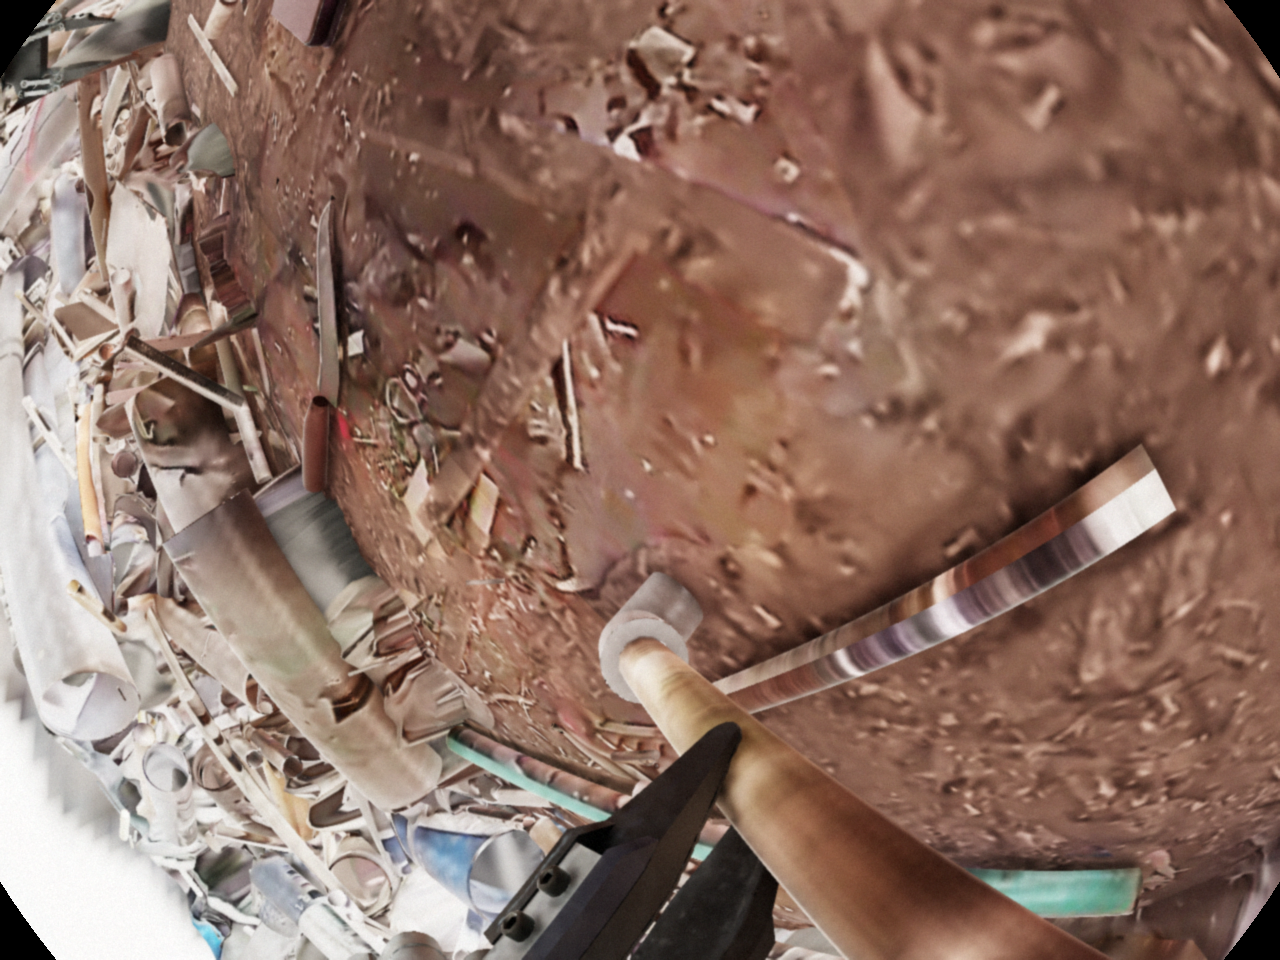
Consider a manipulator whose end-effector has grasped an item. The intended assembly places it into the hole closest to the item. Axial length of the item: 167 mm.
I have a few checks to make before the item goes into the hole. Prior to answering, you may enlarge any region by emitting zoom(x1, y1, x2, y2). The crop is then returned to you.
zoom(560, 600, 700, 740)
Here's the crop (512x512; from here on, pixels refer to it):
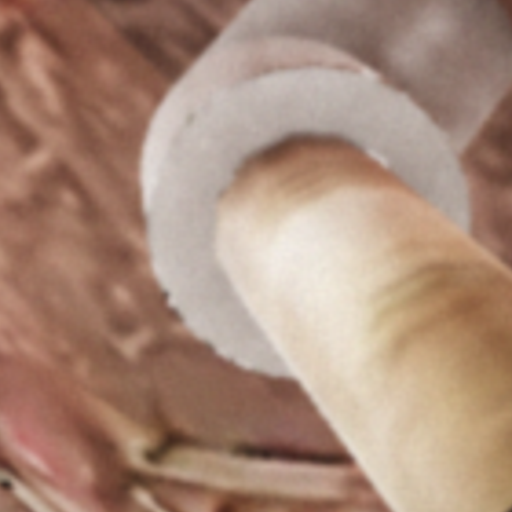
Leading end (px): x=308, y=227
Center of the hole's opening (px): x=311, y=224
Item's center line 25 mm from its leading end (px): x=381, y=306
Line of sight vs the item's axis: 21°
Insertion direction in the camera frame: [-0.09, 0.17, 0.98]
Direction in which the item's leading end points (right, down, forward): [-0.23, 0.07, 0.97]
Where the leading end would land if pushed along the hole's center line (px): x=296, y=207
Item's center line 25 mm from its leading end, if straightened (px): x=340, y=278
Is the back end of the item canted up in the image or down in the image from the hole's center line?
Down
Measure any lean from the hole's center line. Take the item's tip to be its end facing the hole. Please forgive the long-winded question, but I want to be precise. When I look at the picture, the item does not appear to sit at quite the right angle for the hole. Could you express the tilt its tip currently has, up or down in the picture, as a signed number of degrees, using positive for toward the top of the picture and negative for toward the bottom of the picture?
+6°
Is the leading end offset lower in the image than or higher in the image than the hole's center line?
Higher
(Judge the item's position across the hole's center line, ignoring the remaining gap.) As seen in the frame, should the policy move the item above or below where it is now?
Below
